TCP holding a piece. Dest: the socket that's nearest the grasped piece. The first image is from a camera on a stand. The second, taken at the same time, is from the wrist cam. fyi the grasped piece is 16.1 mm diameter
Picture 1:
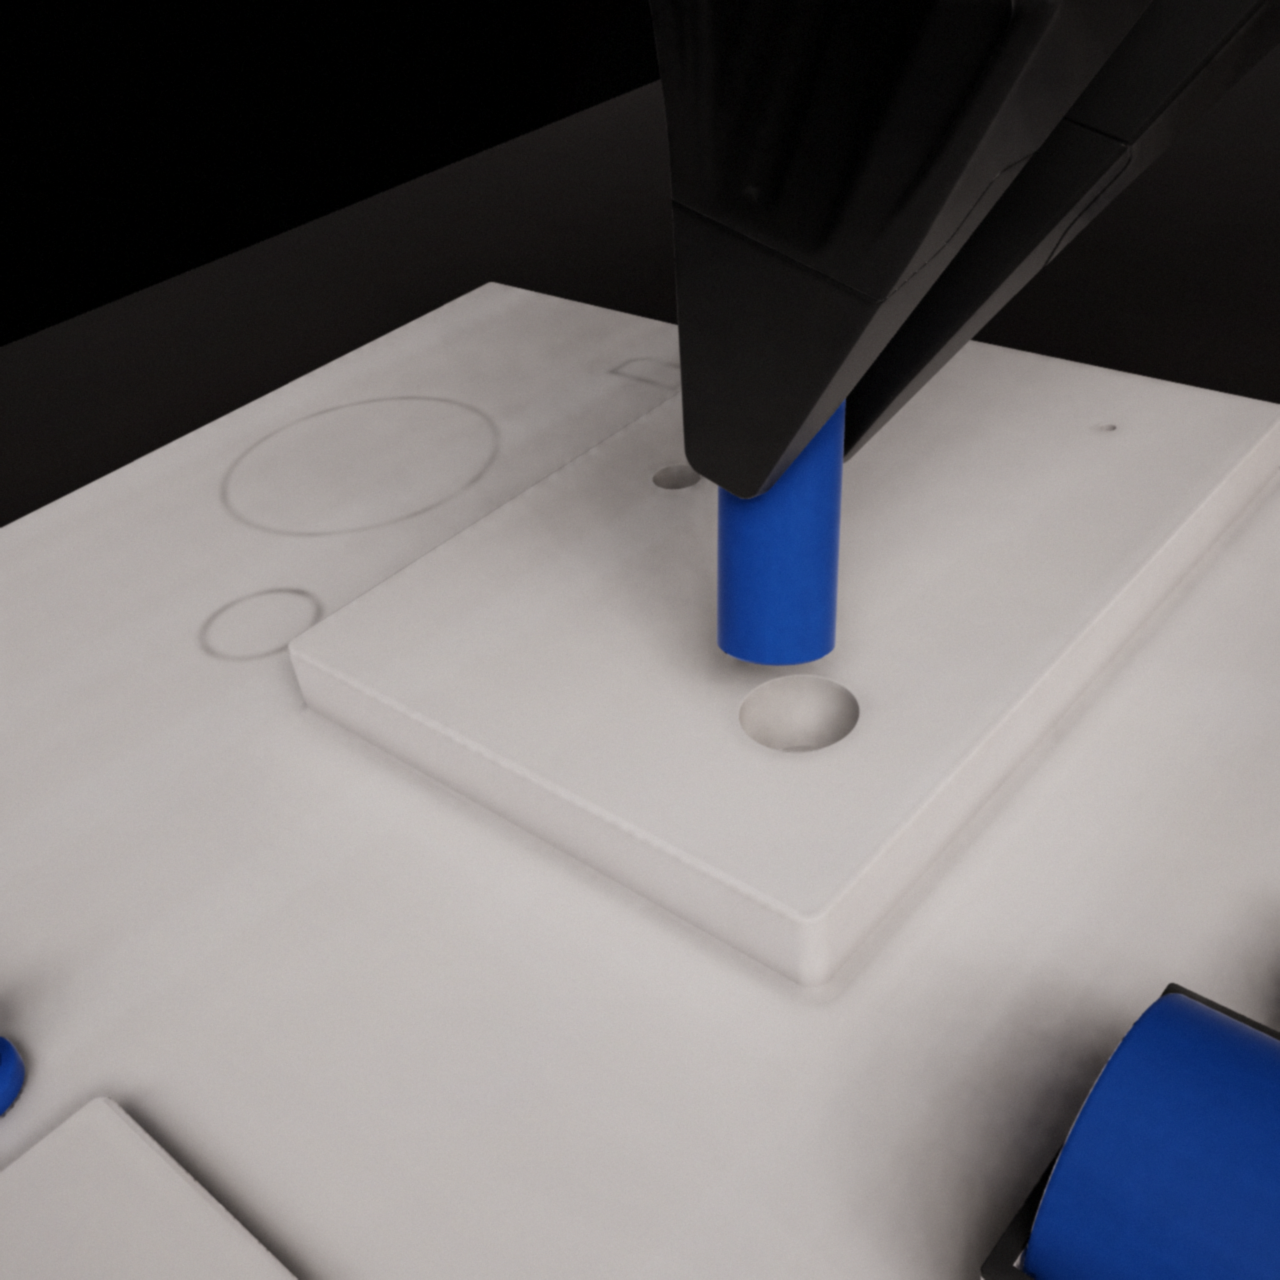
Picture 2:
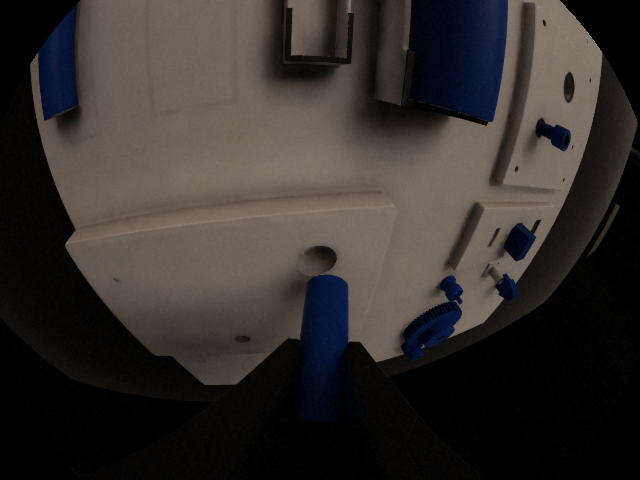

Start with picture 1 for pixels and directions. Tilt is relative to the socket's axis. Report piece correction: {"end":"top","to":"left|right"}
{"end":"top","to":"left"}
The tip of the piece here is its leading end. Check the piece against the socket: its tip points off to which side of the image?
Left
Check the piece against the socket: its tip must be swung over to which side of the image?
Right
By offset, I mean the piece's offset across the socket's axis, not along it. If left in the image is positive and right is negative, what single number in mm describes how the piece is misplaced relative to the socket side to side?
+2.5 mm
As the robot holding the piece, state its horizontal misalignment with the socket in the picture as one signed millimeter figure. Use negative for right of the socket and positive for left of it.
+2.5 mm
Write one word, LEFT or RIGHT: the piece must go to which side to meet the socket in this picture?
RIGHT
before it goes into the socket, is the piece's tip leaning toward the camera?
yes
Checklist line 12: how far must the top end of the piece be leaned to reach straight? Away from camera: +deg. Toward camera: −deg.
-15.6°
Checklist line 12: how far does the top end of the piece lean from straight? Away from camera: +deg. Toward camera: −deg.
15.6°
